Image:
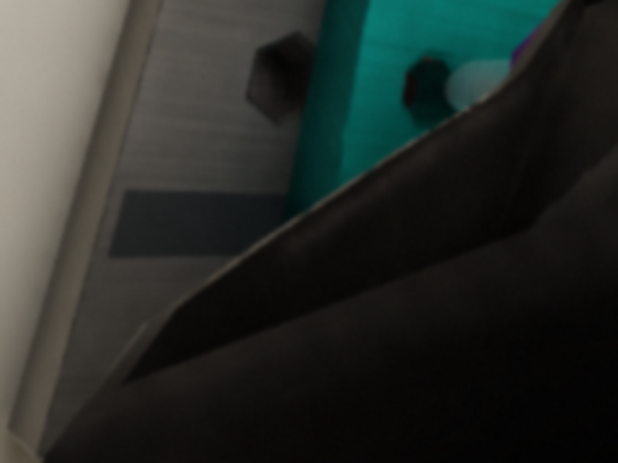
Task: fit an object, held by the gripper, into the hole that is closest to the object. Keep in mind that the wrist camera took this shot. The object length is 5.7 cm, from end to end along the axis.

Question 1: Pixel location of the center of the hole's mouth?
[433, 89]
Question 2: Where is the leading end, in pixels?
[458, 88]
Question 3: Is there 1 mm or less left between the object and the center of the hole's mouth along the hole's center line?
No
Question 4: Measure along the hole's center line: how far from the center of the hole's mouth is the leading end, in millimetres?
3.9 mm
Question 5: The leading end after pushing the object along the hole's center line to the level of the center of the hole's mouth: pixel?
[443, 88]
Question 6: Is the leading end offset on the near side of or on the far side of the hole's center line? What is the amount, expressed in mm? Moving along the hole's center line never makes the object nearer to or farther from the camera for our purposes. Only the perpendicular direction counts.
Far side, 1.8 mm
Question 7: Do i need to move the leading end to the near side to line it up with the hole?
Yes
